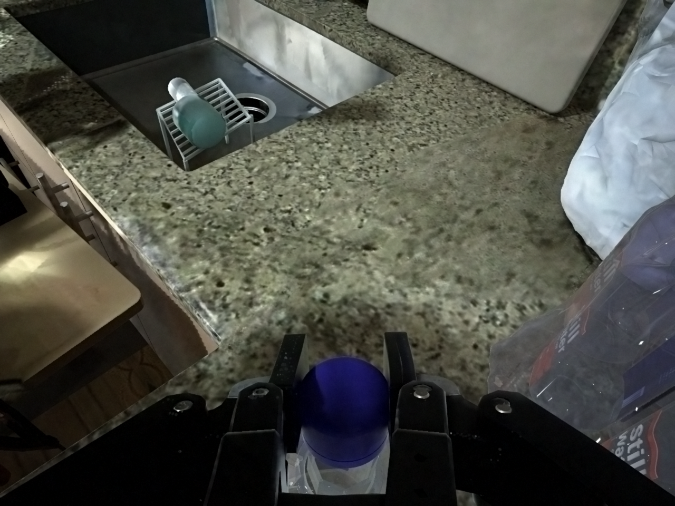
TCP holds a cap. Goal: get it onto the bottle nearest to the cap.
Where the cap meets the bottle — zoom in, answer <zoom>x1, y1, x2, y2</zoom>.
<zoom>250, 286, 470, 506</zoom>
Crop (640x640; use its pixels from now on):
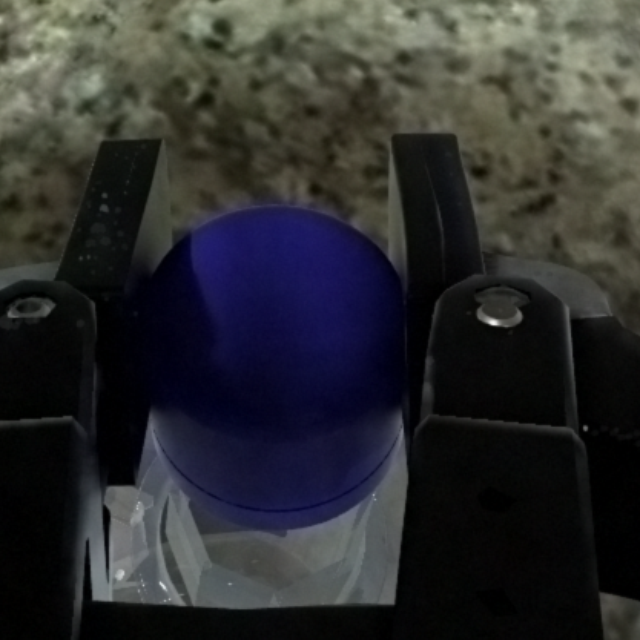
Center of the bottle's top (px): (273, 489)
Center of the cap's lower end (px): (277, 408)
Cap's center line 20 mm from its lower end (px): (274, 299)
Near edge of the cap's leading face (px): (237, 526)
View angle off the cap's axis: 32.6°
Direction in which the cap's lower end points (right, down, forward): [0.02, 0.81, 0.59]
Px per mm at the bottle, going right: 8.8
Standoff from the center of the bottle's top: 0.56 cm

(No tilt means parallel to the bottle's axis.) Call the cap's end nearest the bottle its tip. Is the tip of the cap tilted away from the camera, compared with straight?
No

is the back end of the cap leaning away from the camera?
yes

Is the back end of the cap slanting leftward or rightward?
It slants leftward.

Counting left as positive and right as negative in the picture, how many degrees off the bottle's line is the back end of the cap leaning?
9.6°

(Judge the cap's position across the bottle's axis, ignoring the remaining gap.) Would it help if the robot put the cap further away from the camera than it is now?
No

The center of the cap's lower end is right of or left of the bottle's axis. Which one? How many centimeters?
Left, 0.22 cm
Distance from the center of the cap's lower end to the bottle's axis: 0.73 cm
